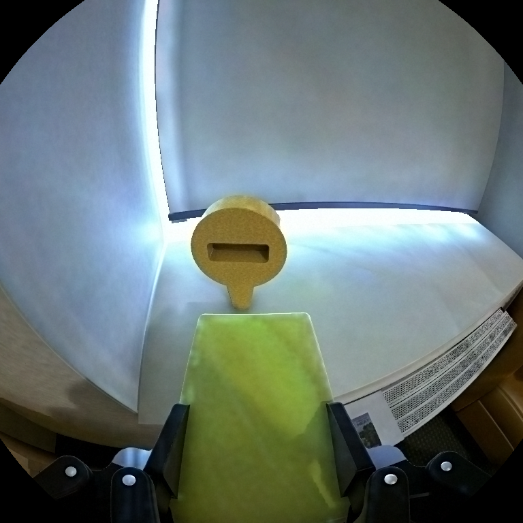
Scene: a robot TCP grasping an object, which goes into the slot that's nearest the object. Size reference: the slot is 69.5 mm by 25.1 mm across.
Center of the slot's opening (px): [237, 253]
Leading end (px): [254, 324]
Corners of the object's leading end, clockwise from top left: [200, 311], [307, 310], [303, 333], [205, 334]
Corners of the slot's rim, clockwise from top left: [206, 243], [269, 244], [268, 262], [209, 261]
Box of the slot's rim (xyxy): [206, 243, 269, 262]
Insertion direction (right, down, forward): [0.03, -0.61, 0.79]
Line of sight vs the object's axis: 46°
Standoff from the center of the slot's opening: 115.8 mm
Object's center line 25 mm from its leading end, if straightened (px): [252, 359]
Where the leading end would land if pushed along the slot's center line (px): [260, 231]
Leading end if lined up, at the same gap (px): [220, 344]
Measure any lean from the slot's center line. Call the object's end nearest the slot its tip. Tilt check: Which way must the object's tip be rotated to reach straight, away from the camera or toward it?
The tip must be rotated 9° toward the camera.
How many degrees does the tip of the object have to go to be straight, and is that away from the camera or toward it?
9°, toward the camera
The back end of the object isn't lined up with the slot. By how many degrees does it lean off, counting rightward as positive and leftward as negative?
+3°
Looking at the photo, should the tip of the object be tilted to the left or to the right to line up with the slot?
To the right.
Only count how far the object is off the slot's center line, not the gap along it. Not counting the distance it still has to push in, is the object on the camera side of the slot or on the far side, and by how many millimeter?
On the camera side, 31.5 mm.
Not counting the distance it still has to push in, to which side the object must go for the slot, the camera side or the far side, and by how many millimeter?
To the far side, 31.5 mm.
